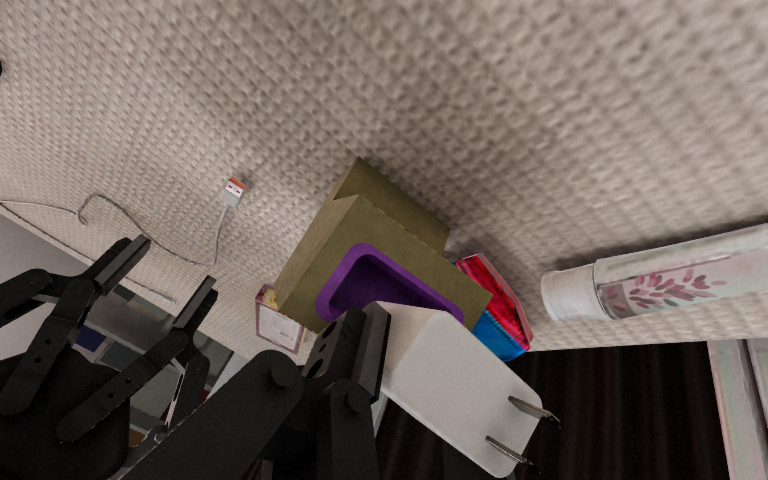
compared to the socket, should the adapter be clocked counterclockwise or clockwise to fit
counterclockwise

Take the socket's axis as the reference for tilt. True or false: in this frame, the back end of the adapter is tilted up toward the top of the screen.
True

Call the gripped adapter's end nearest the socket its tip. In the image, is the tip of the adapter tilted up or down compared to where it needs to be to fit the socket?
down

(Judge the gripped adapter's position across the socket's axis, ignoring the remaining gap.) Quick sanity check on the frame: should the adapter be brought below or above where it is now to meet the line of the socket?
Above

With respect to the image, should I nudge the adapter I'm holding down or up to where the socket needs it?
up

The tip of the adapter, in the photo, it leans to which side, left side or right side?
left

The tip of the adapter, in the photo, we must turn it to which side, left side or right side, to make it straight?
right
